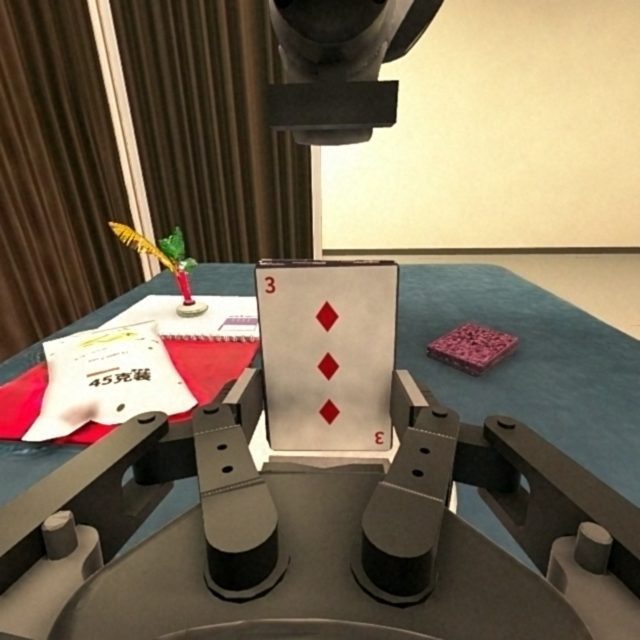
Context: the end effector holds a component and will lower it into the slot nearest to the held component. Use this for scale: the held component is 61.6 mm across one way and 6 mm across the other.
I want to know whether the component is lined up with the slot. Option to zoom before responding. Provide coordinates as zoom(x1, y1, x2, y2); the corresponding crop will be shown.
zoom(230, 200, 550, 520)
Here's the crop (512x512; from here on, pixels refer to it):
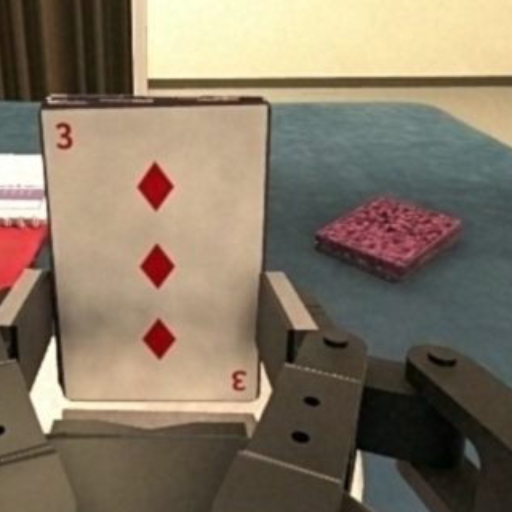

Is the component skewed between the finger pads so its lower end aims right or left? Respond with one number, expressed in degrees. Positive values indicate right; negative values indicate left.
1

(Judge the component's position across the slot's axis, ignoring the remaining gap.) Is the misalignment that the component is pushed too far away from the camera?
No

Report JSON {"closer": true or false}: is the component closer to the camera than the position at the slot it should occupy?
{"closer": true}

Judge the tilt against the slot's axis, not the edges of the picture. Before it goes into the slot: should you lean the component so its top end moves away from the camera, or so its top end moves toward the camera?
toward

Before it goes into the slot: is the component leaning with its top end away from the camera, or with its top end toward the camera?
away

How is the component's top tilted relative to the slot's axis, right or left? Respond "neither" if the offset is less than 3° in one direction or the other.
neither
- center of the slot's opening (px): (159, 422)
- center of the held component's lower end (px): (157, 396)
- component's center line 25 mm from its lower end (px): (157, 324)
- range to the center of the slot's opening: 18.9 cm
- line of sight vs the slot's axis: 44°
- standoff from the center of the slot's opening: 14.3 mm
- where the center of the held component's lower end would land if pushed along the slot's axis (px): (158, 431)
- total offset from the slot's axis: 3.6 mm
